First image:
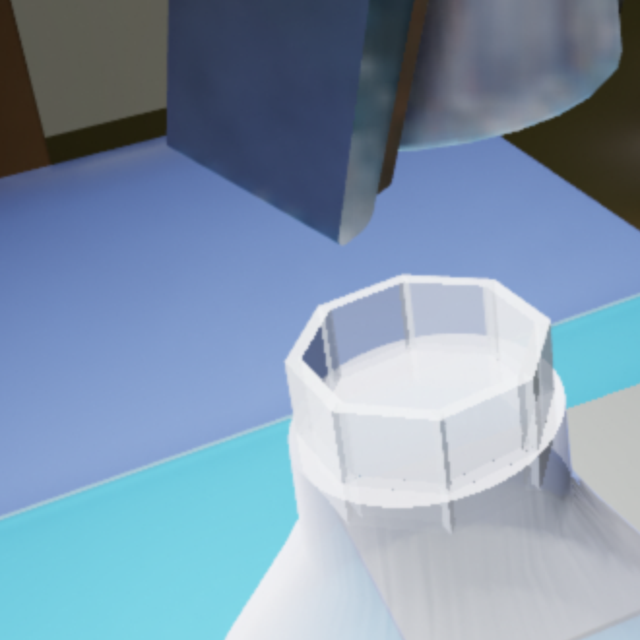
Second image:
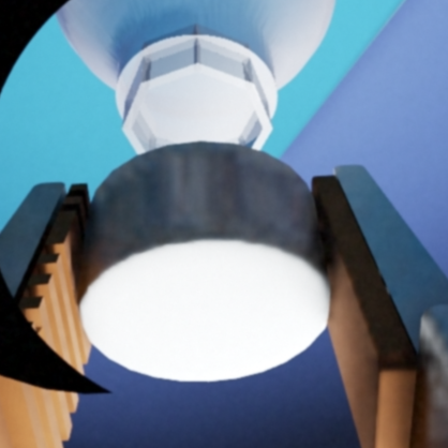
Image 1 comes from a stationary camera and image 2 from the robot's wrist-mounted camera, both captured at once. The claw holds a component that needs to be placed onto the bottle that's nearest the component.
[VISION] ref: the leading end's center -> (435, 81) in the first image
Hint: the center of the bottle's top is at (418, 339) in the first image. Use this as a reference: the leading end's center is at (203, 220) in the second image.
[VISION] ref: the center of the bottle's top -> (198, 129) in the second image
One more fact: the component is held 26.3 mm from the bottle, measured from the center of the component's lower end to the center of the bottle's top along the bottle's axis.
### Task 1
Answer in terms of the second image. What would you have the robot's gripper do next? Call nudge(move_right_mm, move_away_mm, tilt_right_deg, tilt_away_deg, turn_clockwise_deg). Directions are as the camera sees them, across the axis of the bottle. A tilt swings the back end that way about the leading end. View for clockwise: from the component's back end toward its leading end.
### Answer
nudge(-0.4, 5.2, 0, -3, 0)
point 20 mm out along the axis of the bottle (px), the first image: (395, 141)
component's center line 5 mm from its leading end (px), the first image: (426, 22)
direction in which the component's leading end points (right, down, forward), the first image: [0.14, 0.90, 0.40]
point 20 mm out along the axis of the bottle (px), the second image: (200, 214)
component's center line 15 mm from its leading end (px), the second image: (206, 315)
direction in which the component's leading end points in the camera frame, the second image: [-0.08, -0.75, 0.65]
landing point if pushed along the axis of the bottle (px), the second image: (200, 103)
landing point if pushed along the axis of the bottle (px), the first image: (462, 356)
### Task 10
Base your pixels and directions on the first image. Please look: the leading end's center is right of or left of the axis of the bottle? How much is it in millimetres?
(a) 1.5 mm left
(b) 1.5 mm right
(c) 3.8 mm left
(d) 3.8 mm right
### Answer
d
